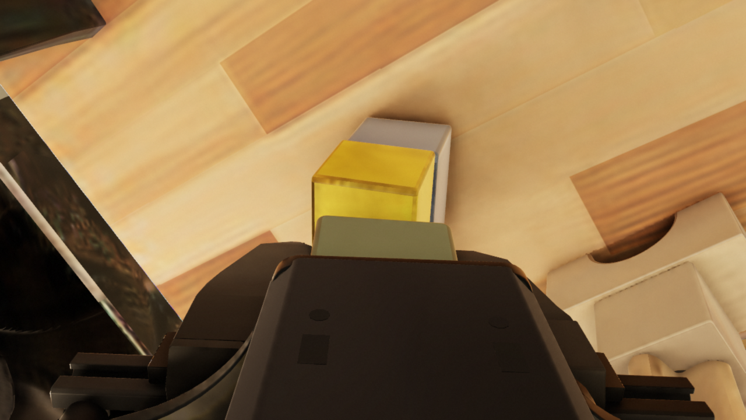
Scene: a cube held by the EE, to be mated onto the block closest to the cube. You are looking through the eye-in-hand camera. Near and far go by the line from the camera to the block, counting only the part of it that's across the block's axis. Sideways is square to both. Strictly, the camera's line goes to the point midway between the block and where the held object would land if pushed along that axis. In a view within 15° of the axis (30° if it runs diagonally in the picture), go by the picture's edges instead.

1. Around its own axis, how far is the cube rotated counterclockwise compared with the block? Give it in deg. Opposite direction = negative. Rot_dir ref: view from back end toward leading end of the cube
-2

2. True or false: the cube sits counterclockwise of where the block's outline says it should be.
False.

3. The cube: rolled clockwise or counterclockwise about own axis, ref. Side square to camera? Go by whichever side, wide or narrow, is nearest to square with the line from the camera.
Clockwise

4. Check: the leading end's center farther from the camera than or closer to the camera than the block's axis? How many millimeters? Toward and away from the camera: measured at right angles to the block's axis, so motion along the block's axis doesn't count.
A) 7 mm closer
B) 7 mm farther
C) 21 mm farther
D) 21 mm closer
D

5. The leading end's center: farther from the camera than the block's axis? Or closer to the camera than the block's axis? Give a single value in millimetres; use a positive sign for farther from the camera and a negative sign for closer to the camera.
-21
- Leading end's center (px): (379, 272)
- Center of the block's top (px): (359, 283)
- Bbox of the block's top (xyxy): [308, 176, 418, 378]
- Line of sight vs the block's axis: 36°
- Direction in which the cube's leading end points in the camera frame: [0.01, -0.46, 0.89]
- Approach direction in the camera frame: [0.25, -0.43, 0.87]
